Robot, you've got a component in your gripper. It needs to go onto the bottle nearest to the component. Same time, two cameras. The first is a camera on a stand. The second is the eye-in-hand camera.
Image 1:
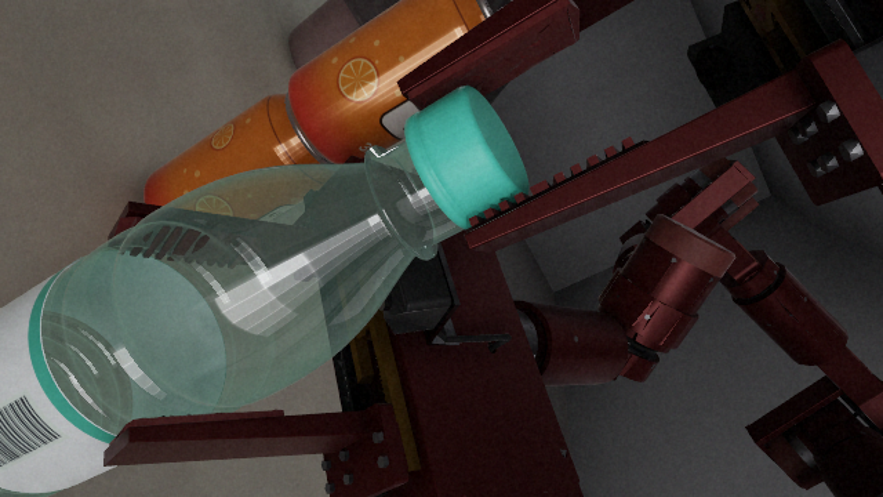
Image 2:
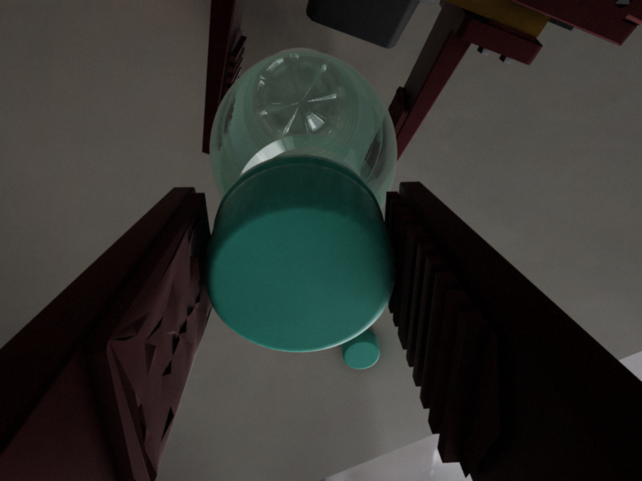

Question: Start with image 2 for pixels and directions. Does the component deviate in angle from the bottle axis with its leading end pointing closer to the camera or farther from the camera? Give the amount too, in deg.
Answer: 5° closer

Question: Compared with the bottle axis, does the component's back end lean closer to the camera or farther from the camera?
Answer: Farther

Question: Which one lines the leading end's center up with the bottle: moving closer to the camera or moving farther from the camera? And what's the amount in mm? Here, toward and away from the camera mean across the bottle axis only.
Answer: 0.3 mm closer
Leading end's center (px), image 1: (443, 173)
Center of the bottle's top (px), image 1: (406, 200)
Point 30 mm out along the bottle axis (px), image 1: (506, 146)
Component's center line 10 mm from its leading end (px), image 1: (475, 154)
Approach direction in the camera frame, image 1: [-0.86, 0.43, 0.29]
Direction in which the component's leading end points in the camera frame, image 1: [-0.82, 0.43, 0.38]
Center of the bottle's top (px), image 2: (307, 210)
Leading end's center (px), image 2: (300, 234)
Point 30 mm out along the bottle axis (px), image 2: (312, 277)
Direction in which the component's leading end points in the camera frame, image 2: [-0.06, -0.52, 0.86]
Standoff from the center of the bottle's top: 12.4 mm
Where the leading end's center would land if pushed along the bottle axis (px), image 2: (299, 211)
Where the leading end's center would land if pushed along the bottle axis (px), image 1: (403, 194)

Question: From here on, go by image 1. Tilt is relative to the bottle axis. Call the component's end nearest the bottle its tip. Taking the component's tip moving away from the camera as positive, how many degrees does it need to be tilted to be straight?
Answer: -5°
